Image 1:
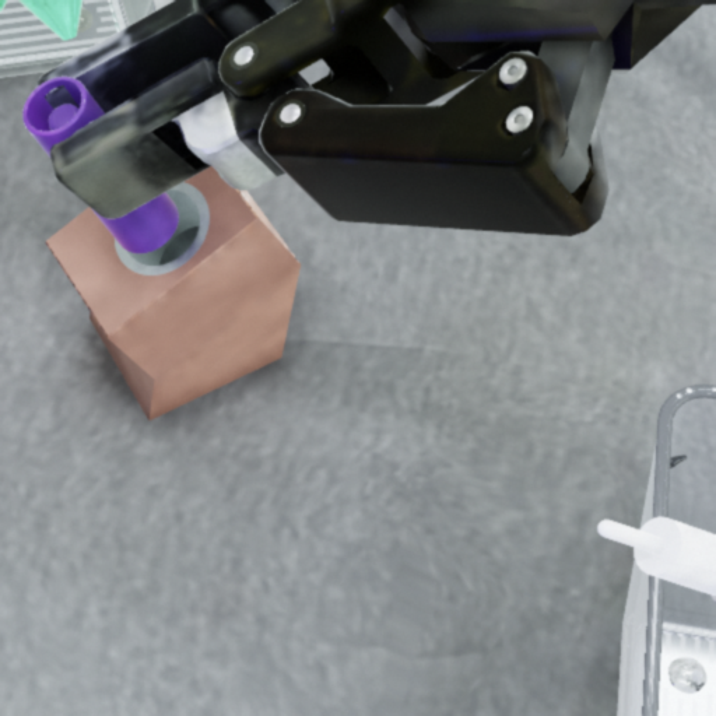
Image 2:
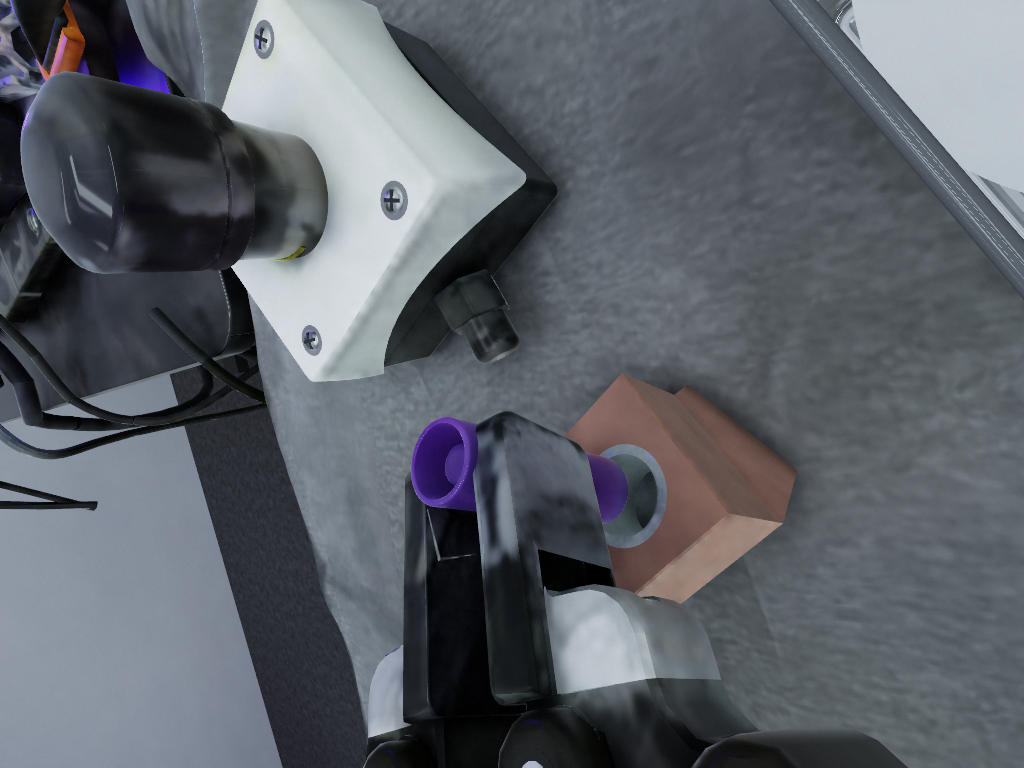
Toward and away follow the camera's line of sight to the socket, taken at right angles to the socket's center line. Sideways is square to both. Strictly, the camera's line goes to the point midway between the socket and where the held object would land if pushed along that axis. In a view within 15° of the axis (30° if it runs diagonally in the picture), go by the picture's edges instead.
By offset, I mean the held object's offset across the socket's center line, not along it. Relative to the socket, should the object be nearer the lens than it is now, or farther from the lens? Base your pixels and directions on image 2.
Nearer

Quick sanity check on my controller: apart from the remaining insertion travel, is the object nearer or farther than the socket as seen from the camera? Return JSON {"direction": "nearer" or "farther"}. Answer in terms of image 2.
{"direction": "farther"}

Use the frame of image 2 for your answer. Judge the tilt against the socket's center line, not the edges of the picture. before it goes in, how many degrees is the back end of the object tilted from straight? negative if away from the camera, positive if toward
+5°

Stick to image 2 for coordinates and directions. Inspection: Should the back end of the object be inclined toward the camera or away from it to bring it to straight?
The back end should be inclined 5° away from the camera.

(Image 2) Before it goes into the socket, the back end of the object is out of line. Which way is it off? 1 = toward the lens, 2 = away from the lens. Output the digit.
1
